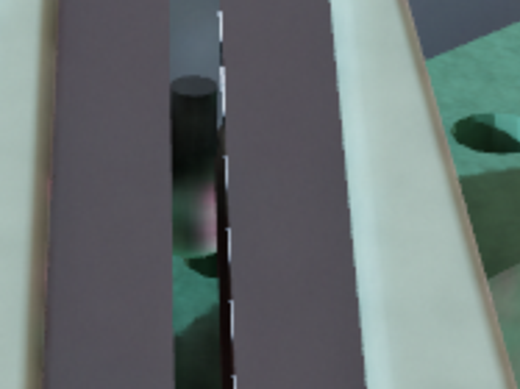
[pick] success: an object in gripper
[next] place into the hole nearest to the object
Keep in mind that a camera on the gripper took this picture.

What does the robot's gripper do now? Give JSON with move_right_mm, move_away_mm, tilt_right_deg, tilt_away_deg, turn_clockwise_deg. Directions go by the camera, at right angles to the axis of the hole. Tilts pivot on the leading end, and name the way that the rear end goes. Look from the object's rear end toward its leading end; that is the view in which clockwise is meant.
{"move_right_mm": 3.4, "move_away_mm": 5.1, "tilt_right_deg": -2, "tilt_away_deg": 0, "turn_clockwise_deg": 0}
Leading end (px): (189, 243)
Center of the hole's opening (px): (233, 254)
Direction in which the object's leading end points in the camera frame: [-0.03, 0.89, 0.46]
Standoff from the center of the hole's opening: 3.9 mm
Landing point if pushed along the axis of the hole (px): (190, 286)
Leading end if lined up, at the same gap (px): (233, 212)
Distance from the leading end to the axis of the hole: 6.1 mm
